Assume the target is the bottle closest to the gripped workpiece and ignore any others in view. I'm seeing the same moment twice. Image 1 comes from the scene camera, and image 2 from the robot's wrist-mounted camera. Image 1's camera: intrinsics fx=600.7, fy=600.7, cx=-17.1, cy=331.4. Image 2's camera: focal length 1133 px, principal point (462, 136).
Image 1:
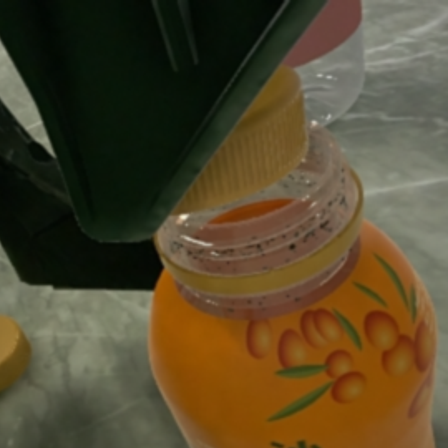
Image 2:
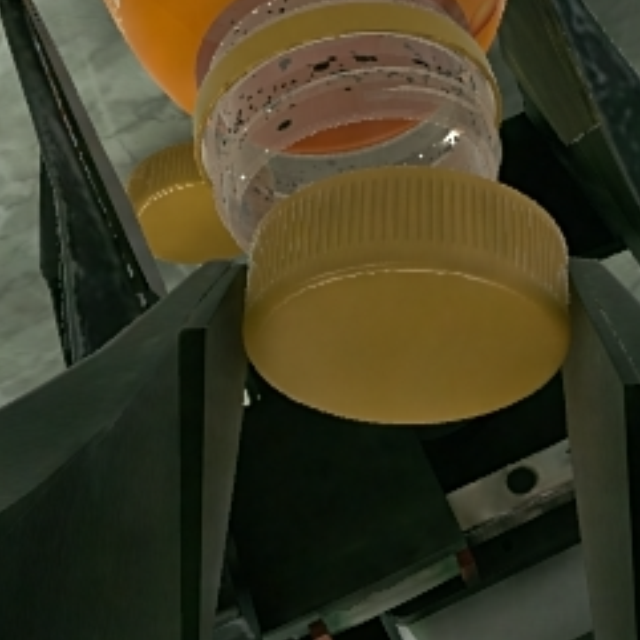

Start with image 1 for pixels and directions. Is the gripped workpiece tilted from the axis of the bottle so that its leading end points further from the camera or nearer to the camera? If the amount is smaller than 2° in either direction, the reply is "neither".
nearer
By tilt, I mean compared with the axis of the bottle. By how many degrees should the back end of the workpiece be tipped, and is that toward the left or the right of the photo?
5°, toward the left.
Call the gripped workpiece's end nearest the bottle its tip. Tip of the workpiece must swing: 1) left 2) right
2
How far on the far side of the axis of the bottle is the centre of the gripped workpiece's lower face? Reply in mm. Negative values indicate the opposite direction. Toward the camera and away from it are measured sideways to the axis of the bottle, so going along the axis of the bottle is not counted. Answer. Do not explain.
-1.8
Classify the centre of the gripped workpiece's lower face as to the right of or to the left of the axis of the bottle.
left
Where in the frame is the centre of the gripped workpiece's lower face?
(192, 166)
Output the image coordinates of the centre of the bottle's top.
(240, 169)
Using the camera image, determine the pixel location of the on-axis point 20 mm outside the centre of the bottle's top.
(219, 79)
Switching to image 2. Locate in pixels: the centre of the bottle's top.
(366, 202)
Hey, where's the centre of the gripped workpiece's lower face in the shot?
(409, 264)
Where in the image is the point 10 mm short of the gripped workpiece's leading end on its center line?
(407, 332)
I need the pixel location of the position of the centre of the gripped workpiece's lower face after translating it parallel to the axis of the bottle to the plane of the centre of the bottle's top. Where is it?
(400, 229)
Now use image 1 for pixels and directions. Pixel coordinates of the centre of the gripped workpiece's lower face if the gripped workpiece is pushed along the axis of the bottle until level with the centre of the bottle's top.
(199, 188)
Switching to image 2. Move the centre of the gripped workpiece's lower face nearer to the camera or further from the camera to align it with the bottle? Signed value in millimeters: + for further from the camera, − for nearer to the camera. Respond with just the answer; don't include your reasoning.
-7.6
